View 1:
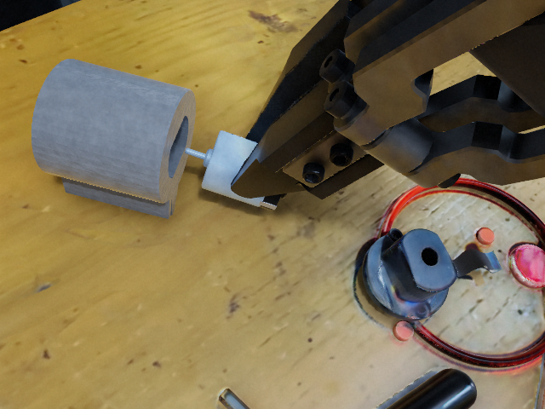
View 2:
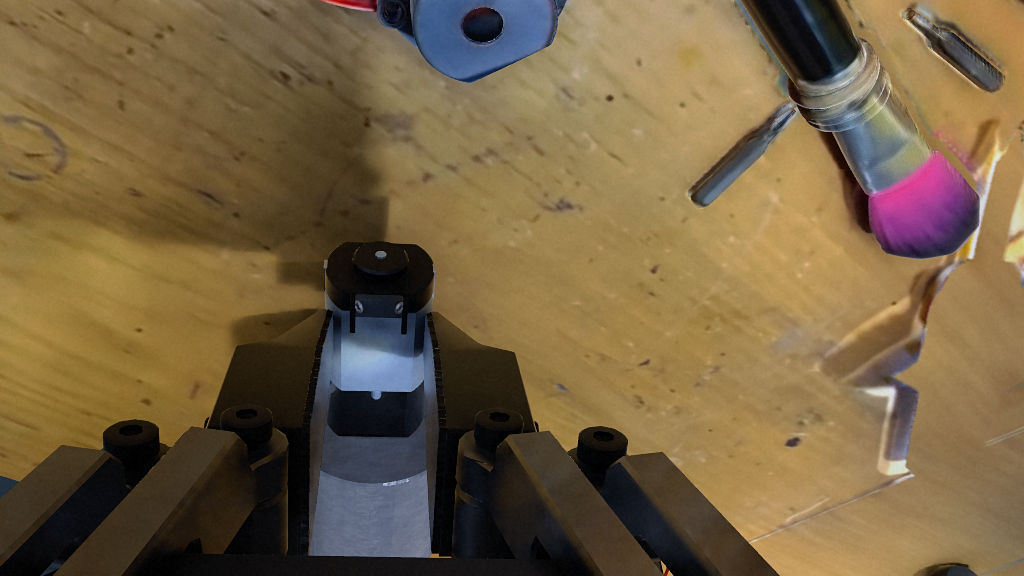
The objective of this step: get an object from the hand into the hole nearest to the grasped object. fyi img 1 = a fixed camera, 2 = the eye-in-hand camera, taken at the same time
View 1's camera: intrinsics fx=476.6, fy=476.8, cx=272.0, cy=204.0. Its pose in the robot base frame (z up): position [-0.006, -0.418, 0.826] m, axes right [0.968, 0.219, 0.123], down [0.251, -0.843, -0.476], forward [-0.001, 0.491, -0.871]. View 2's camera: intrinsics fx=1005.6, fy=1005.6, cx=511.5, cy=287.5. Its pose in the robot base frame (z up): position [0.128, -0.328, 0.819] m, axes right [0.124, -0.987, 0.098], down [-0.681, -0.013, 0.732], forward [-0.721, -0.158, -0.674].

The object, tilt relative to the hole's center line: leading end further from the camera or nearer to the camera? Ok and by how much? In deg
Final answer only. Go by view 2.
Nearer, 8°

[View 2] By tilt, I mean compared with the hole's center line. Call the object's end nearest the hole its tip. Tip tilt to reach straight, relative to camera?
8° away from the camera.

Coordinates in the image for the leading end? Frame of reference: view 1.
(185, 150)

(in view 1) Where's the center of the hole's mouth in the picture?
(178, 147)

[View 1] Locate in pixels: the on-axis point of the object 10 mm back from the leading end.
(214, 160)

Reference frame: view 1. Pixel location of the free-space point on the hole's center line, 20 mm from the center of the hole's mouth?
(238, 162)

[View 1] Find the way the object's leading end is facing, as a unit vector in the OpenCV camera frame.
[-0.94, -0.31, -0.12]

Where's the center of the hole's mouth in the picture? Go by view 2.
(374, 404)

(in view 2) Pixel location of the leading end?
(376, 396)

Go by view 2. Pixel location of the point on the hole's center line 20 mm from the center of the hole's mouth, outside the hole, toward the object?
(377, 342)

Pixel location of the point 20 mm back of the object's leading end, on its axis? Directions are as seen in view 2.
(378, 322)

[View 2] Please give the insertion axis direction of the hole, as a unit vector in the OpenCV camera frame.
[-0.12, 0.68, 0.72]

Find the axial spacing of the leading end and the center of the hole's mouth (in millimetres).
2.4 mm

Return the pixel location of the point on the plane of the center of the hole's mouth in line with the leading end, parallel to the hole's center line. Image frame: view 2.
(375, 403)

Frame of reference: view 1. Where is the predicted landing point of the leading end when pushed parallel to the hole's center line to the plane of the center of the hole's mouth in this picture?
(178, 148)
